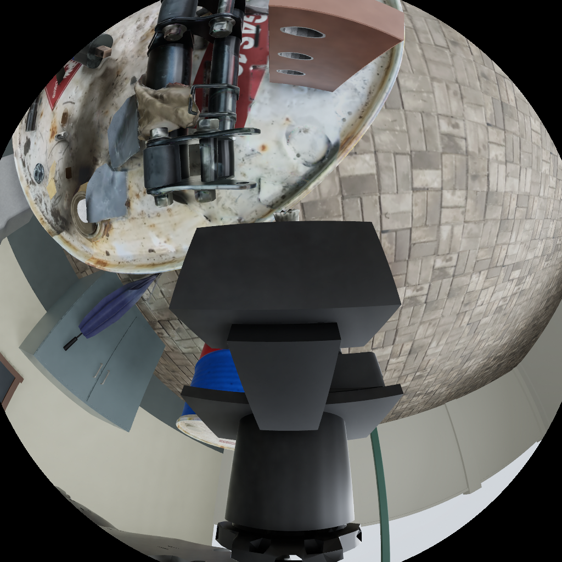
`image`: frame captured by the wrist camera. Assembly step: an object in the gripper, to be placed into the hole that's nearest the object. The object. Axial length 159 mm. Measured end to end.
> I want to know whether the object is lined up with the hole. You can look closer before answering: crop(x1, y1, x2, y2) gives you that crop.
crop(190, 0, 440, 250)
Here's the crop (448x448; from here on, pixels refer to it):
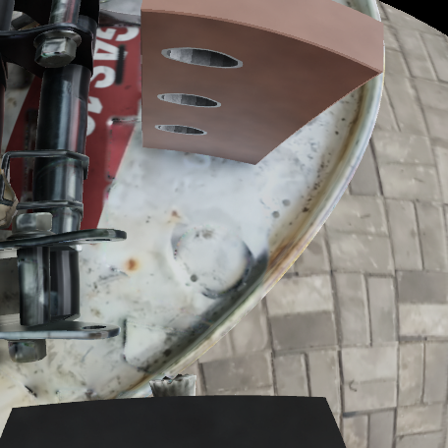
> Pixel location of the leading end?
x=172, y=375
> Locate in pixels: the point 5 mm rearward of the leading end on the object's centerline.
x=173, y=389
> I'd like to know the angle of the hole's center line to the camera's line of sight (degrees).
63.1
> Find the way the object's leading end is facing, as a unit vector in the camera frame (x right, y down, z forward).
[-0.06, -0.80, -0.60]
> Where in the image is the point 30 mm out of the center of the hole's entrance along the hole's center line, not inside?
x=179, y=172
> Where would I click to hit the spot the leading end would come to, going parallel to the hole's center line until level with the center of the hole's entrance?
x=210, y=94
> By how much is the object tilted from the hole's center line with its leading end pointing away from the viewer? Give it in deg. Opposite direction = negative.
-2.6
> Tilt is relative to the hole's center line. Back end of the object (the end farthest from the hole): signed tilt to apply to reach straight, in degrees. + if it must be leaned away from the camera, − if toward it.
-2.6°
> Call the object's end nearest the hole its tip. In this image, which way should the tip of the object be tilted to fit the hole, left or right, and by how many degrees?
Right, 9.7 degrees
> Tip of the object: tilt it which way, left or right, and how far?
9.7° to the right
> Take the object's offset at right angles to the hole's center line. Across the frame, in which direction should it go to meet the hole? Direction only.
left
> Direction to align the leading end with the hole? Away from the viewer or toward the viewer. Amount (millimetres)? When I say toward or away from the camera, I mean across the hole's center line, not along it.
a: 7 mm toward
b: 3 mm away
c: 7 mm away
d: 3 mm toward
c
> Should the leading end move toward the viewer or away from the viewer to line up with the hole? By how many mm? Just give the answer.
7 mm away
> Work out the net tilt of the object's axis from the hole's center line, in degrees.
10.0
